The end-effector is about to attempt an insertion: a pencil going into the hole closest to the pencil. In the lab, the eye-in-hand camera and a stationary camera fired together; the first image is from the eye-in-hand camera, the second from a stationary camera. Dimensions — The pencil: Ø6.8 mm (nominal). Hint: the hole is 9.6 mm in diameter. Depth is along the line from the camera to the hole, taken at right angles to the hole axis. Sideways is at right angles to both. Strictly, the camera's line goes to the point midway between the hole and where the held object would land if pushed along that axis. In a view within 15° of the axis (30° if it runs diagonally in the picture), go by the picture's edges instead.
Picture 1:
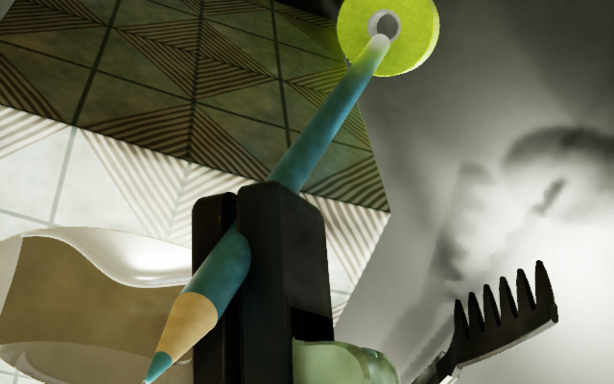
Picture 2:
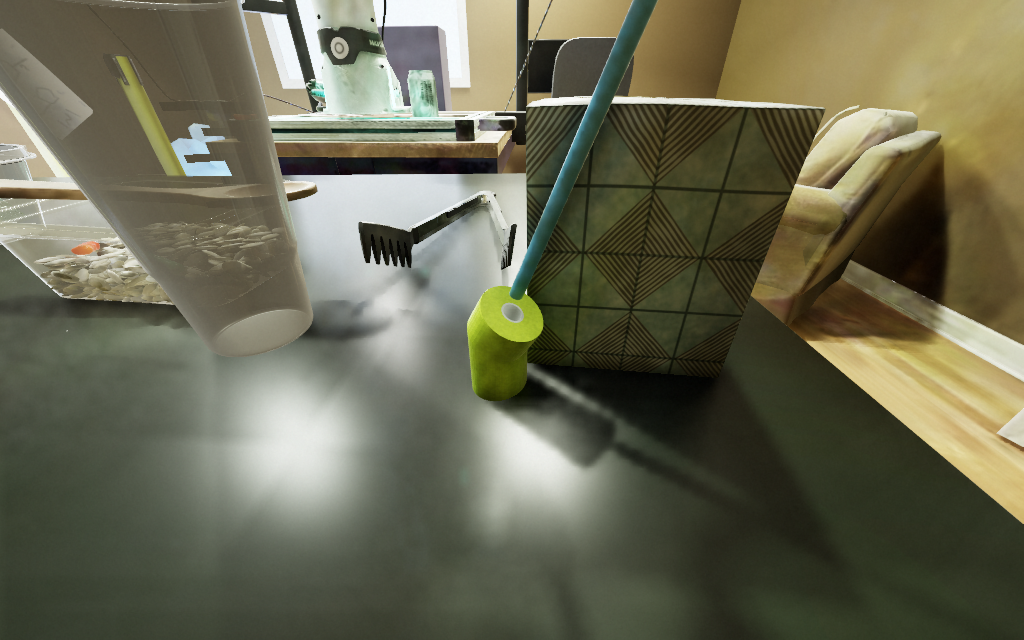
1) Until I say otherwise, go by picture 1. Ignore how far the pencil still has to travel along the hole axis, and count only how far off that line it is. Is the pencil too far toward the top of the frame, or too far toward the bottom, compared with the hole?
Too far toward the bottom

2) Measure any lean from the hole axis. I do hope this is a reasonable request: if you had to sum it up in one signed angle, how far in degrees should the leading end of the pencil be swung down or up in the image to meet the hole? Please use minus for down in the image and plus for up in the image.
-14°
